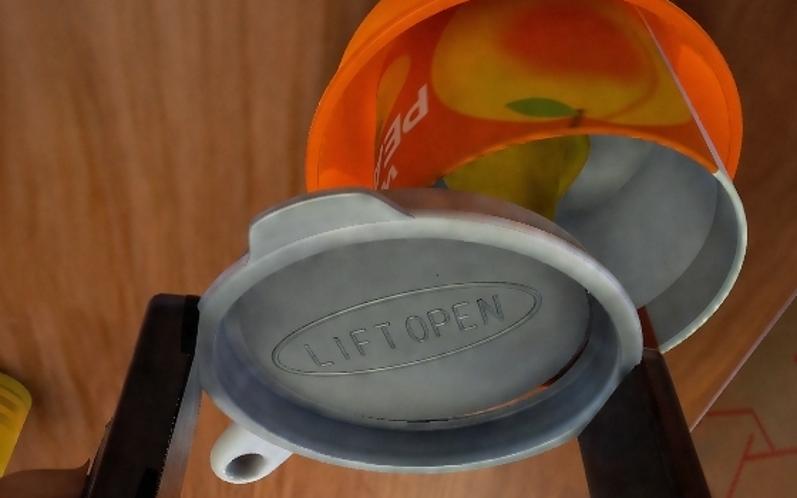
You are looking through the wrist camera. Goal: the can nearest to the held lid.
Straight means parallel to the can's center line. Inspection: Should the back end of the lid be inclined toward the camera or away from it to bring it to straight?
The back end should be inclined 3° toward the camera.
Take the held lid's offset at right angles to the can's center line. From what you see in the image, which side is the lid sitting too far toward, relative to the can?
The left
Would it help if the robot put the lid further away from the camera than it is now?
Yes
